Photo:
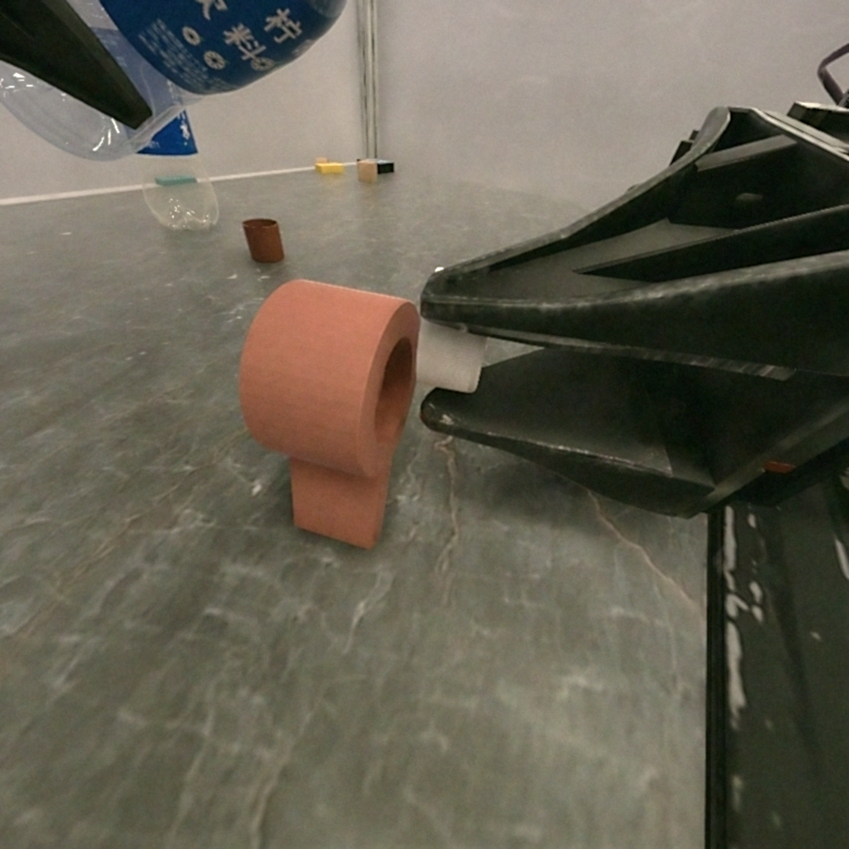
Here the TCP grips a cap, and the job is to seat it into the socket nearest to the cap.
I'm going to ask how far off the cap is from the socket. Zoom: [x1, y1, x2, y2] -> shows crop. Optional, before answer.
[250, 50, 760, 560]
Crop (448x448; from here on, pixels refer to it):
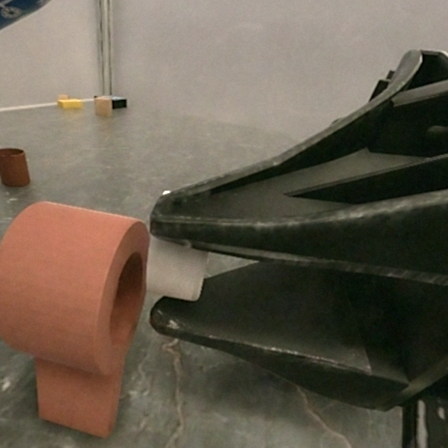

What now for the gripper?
Tilt the cap's rear end 3° toward the camera, pivoting on its leading end. Shift the cap 19.2 mm down in the image and 0.7 mm away from the camera. Then slide it straight in.

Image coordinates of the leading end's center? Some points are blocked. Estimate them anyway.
(157, 244)

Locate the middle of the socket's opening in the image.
(128, 300)

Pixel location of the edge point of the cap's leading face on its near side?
(150, 236)

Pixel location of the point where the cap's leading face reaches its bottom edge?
(149, 293)

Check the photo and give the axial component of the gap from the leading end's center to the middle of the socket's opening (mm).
6.0 mm

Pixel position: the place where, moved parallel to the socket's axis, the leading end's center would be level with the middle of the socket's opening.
(139, 240)

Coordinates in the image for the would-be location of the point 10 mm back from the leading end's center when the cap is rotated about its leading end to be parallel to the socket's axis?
(189, 251)
